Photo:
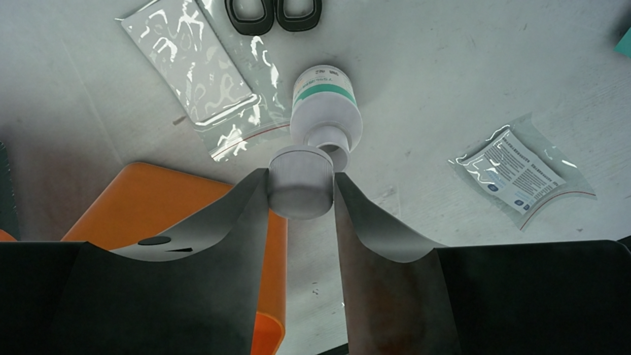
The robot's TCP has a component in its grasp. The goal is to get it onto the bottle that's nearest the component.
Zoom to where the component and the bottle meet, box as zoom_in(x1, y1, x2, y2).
zoom_in(200, 50, 380, 230)
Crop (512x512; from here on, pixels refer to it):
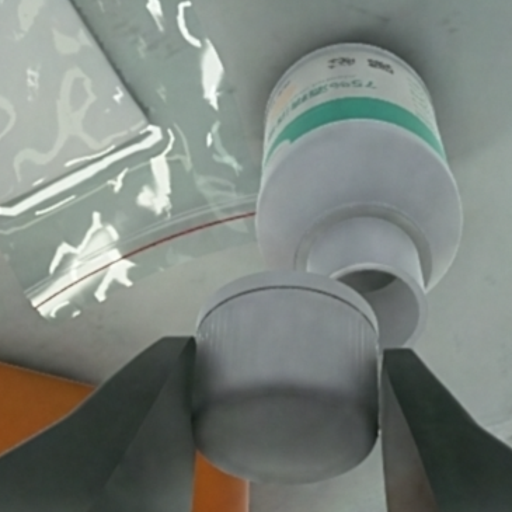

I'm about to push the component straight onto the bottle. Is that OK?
No. Tilt the component's rear end 17 deg to the near side, pivoting on its leading end. Move the component 13.8 mm right and 16.3 mm to the far side. Then slide it straight on.
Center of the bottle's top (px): (367, 315)
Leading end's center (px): (287, 331)
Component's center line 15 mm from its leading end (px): (285, 409)
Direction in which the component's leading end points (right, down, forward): [0.00, -0.78, 0.62]

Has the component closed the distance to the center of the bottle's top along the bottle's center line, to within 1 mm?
No
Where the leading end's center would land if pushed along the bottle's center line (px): (289, 241)
